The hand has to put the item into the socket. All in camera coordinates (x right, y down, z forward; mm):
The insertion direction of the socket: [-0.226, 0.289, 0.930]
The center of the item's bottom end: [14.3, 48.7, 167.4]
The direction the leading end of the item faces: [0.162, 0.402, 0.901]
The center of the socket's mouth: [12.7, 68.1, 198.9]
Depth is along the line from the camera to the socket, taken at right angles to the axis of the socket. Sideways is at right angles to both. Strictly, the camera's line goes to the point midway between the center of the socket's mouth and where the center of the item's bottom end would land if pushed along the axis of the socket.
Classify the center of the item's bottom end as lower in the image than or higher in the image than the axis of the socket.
higher
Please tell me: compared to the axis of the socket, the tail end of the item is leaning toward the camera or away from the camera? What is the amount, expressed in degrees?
toward, 22.6°
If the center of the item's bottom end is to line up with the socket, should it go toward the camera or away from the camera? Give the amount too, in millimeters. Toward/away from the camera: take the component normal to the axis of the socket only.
away, 7 mm
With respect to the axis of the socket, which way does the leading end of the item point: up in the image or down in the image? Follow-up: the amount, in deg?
down, 6.2°
